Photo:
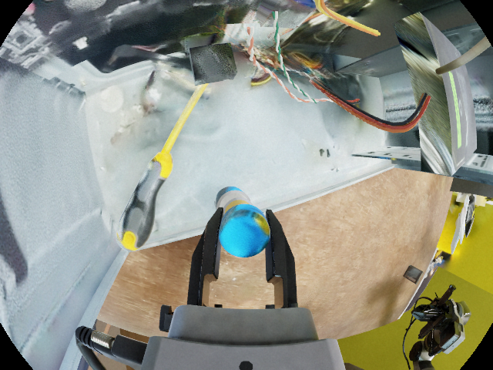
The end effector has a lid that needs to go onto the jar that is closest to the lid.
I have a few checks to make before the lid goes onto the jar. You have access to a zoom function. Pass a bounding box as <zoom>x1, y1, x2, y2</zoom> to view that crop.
<zoom>190, 150, 290, 250</zoom>
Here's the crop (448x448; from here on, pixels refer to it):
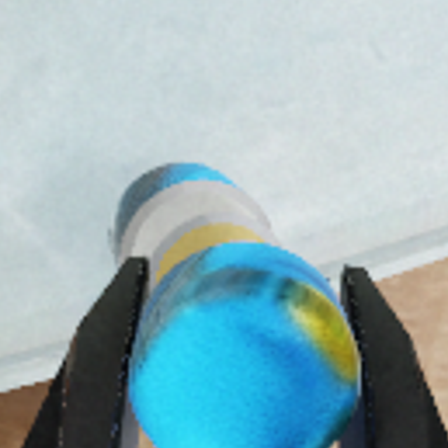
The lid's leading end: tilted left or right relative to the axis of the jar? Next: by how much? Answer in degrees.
14 degrees right
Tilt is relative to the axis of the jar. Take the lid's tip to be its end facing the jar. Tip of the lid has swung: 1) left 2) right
2
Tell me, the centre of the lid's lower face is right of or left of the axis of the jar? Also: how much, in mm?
1 mm left
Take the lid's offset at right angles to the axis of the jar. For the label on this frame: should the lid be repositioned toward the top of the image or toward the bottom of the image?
Top
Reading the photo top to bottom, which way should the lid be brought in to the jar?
Toward the top
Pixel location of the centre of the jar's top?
[218, 284]
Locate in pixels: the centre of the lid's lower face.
[243, 340]
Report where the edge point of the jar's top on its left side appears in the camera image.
[143, 290]
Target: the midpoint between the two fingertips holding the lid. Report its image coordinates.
[245, 266]
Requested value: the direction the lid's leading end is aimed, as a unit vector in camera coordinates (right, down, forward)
[-0.03, -0.17, 0.98]
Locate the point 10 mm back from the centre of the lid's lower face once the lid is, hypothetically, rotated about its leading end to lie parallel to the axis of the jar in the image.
[259, 364]
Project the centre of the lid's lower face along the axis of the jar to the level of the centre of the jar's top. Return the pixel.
[215, 300]
